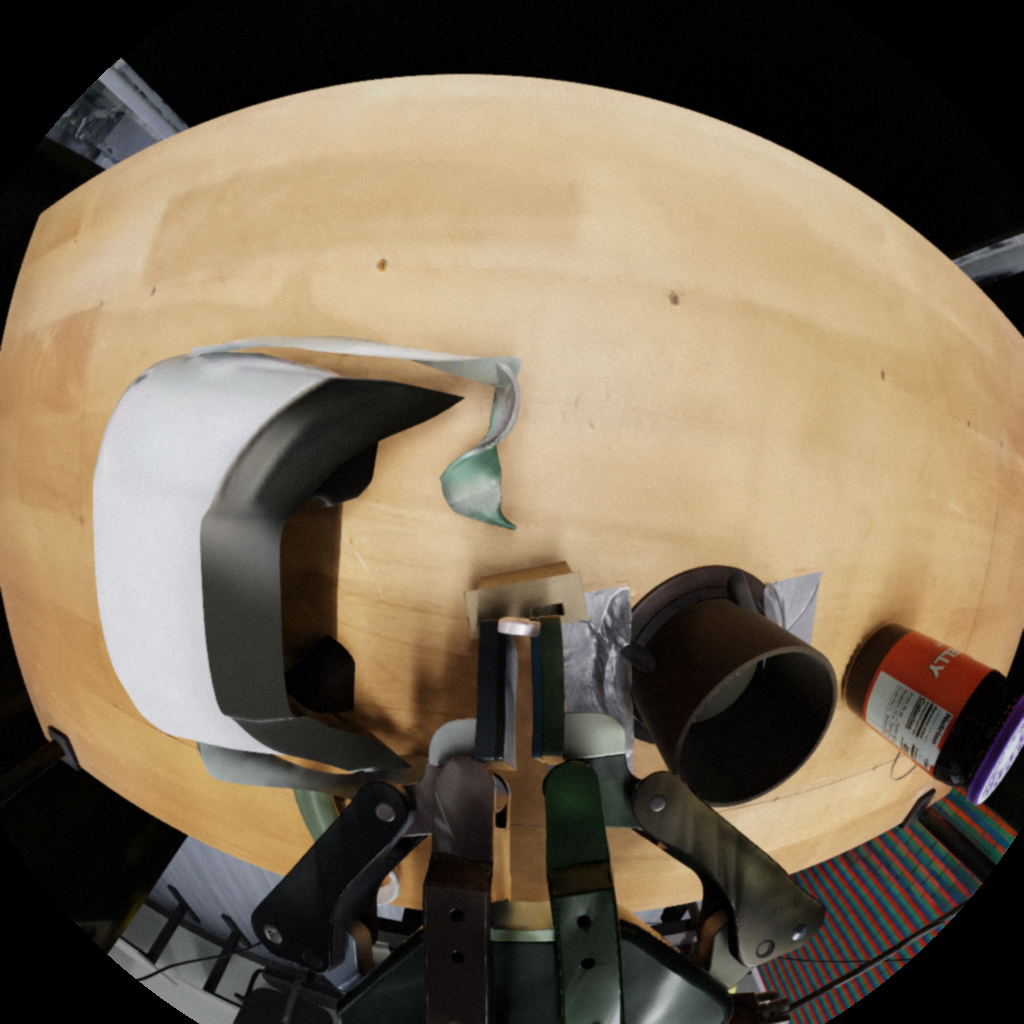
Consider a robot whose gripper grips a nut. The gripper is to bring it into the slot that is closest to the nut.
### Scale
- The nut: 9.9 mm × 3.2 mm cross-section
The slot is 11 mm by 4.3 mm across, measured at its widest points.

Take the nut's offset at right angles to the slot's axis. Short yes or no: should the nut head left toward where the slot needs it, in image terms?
No

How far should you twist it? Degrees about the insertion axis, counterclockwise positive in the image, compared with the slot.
+16

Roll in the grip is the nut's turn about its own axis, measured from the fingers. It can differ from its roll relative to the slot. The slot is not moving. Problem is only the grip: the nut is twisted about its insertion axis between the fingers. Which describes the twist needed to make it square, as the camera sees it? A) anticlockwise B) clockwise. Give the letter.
A

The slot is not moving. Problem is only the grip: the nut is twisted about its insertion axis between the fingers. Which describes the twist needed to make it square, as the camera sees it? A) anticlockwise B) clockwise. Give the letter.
A

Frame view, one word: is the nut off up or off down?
down

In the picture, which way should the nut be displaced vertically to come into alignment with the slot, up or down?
Up
